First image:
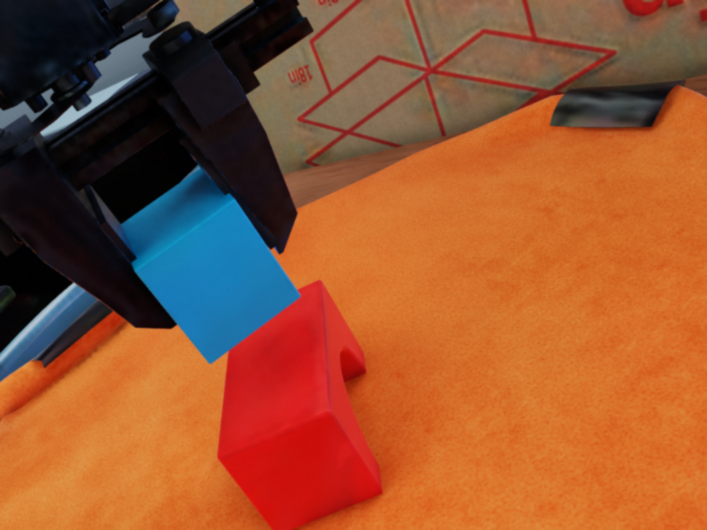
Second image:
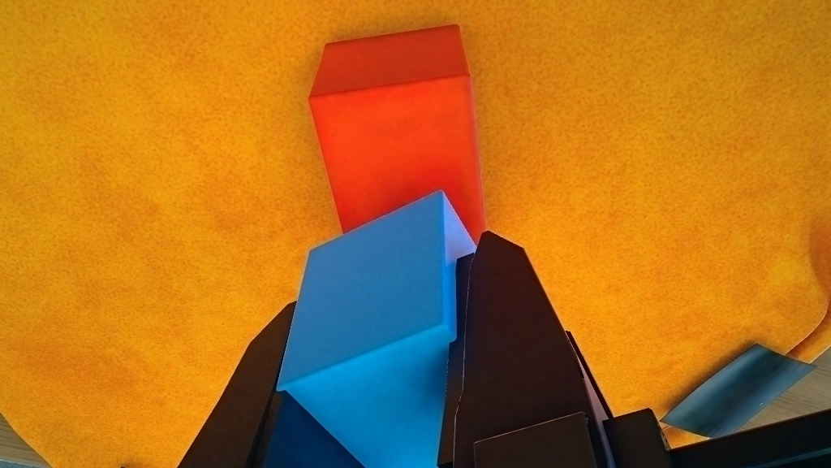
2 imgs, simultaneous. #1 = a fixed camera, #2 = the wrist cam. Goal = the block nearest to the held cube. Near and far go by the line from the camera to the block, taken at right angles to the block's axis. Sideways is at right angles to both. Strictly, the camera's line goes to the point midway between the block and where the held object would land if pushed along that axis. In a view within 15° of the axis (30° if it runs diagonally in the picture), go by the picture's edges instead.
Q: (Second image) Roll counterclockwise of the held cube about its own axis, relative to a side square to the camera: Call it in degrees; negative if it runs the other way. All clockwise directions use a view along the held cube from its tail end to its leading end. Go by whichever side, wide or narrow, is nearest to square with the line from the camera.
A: 29
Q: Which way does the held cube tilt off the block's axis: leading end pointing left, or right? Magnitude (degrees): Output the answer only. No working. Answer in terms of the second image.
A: Right, 2°
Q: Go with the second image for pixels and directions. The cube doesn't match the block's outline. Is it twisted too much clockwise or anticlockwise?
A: anticlockwise
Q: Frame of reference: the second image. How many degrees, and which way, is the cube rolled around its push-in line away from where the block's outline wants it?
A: 20° counterclockwise.
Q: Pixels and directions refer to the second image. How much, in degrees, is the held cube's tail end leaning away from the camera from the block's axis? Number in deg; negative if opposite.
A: 3
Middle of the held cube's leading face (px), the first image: (239, 306)
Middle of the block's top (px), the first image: (273, 358)
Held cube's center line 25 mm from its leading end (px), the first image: (182, 228)
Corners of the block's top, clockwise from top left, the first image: (230, 318), (321, 277), (329, 409), (215, 457)
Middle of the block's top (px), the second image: (412, 223)
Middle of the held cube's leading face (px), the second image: (413, 279)
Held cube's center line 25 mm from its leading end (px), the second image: (410, 396)
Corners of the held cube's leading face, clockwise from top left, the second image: (304, 246), (442, 188), (515, 310), (391, 353)
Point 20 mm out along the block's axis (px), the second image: (413, 288)
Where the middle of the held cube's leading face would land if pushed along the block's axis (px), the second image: (412, 223)
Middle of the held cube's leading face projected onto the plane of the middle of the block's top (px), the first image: (273, 357)
